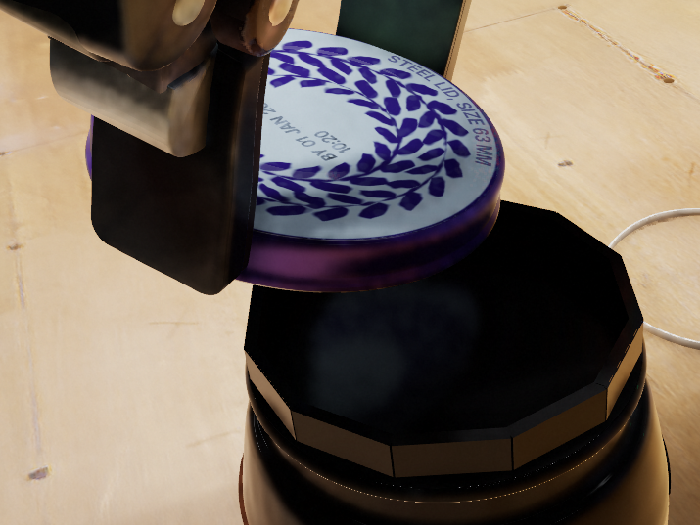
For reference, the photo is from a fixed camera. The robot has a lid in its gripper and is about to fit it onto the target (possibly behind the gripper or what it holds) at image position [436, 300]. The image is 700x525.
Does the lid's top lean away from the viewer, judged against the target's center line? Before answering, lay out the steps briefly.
Leading end at (296, 161)
10 mm back along its center line: (304, 108)
If it were straight, that would be at (287, 107)
The difference has a component of 1.2 px toward the viewer
At about 2.93 px/mm, that's 1.2 / 2.93 = 0.4 mm
Its top leans asin(0.4 / 10) = 2° that way, so its leading end points away from the viewer
=> No
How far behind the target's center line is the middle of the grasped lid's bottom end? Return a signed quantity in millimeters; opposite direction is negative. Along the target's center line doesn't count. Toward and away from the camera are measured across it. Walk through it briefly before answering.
Leading end at (296, 161), target at (436, 300)
Gap along the axis ≈ 13.7 mm
Pushed straight on, it lands at (307, 229)
Its miss has a component of 85.0 px away from the viewer
Scale that way ≈ 3.68 px/mm
Offset = 85.0 / 3.68 = 23.1 mm
=> 23.1
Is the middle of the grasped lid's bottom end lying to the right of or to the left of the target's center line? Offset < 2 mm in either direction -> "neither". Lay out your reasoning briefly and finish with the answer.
Leading end at (296, 161), target at (436, 300)
Gap along the axis ≈ 13.7 mm
Pushed straight on, it lands at (307, 229)
Its miss has a component of 119.9 px to the left
Scale that way ≈ 6.23 px/mm
Offset = 119.9 / 6.23 = 19.2 mm
=> Left
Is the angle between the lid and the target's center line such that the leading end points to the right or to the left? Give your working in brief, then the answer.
Leading end at (296, 161)
10 mm back along its center line: (304, 108)
If it were straight, that would be at (287, 107)
The difference has a component of 16.4 px to the right
At about 6.33 px/mm, that's 16.4 / 6.33 = 2.6 mm
Its top leans asin(2.6 / 10) = 15° that way, so its leading end points to the left
=> Left
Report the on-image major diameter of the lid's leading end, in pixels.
417 px
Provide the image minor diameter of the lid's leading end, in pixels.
225 px
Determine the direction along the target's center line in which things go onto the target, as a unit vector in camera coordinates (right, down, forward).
[0.12, 0.83, 0.55]
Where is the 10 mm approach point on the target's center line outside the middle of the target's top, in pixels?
(432, 246)
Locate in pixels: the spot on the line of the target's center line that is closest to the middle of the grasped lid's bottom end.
(431, 225)
